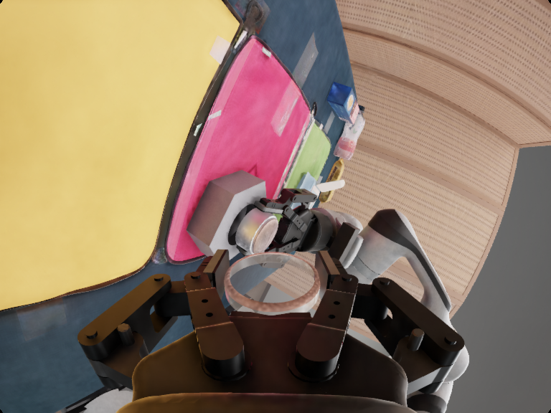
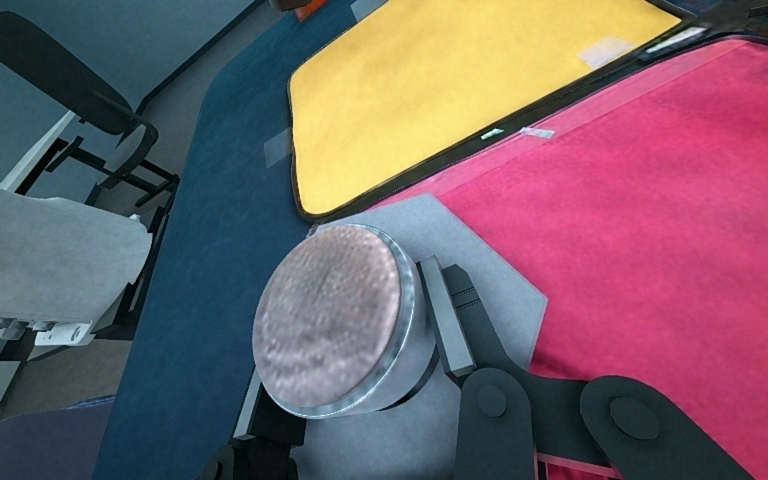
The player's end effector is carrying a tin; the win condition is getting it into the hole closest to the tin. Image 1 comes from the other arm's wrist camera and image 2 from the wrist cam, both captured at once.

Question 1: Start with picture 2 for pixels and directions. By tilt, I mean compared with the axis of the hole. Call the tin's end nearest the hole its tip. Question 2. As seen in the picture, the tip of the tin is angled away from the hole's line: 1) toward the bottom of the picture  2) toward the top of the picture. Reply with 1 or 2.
1

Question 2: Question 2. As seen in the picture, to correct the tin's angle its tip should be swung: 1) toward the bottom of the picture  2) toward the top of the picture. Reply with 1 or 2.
2

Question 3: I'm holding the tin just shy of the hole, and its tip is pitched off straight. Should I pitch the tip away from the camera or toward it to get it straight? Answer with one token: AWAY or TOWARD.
AWAY

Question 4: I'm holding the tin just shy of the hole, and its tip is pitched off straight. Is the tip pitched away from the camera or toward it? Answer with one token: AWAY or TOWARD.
TOWARD

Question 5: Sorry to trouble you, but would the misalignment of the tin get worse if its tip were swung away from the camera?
No

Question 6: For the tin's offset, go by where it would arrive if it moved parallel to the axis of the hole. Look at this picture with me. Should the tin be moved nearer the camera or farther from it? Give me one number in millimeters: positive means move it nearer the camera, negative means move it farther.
-3 mm
